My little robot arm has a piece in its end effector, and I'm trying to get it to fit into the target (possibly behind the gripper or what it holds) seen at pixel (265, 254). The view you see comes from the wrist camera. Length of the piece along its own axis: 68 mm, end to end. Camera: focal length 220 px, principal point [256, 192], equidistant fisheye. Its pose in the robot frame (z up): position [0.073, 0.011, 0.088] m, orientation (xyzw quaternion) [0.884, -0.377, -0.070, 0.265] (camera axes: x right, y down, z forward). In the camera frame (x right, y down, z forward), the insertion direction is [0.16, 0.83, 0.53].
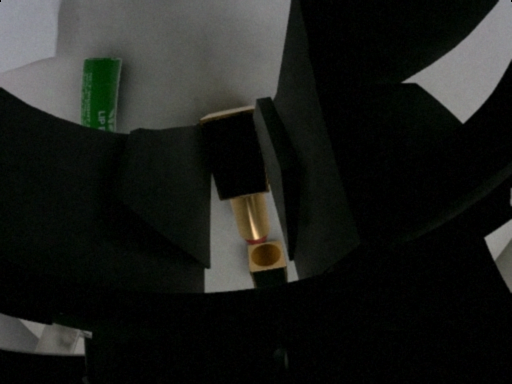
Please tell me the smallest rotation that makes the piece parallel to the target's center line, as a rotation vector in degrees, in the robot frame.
[5, -4, -1]

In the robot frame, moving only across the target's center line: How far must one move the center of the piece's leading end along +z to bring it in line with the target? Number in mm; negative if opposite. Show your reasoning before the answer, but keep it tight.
Move right ≈ 3.4 mm, along [0.81, -0.59, -0.05]
Move to the far side ≈ 6.4 mm, along [-0.04, 0.03, -1.00]
z: 3.4 × -0.05 + 6.4 × -1.0 = -6.6 mm
Final answer: -6.6

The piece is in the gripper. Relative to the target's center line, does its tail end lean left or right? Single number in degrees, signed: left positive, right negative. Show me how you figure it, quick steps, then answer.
Leading end at [256, 237]
50 mm back along its center line: [237, 149]
If it were straight, that would be at [238, 153]
The difference has a component of 0.8 px left
At about 2.27 px/mm, that's 0.8 / 2.27 = 0.4 mm
Its tail end leans asin(0.4 / 50) = 0° that way
Final answer: 0

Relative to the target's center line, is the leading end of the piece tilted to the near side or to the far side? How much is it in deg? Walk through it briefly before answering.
If it were straight, the piece would be seen about 46° from end-on
It's seen about 53° from end-on
Its tail end leans 53 - 46 = 7° to the far side, so its leading end points to the near side
Final answer: near side, 7 degrees

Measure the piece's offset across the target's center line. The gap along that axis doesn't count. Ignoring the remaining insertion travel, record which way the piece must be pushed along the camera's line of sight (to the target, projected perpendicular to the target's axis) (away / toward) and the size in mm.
Away, 6.4 mm

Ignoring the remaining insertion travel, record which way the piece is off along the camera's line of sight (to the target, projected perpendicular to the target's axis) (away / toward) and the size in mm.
Toward, 6.4 mm

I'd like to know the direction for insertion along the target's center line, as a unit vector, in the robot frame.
[-0.59, -0.81, 0.00]

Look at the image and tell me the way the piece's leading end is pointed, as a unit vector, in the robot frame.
[-0.57, -0.81, 0.11]

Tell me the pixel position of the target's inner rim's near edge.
[268, 266]

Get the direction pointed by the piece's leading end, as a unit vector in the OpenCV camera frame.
[0.18, 0.89, 0.43]

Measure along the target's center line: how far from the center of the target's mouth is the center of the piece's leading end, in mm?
22.8 mm

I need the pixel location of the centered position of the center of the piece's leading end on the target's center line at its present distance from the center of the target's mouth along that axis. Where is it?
[260, 229]

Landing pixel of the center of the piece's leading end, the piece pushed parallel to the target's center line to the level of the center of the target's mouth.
[262, 263]

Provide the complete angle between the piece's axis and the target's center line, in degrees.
6 degrees

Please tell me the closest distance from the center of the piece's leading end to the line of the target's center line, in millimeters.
7.2 mm
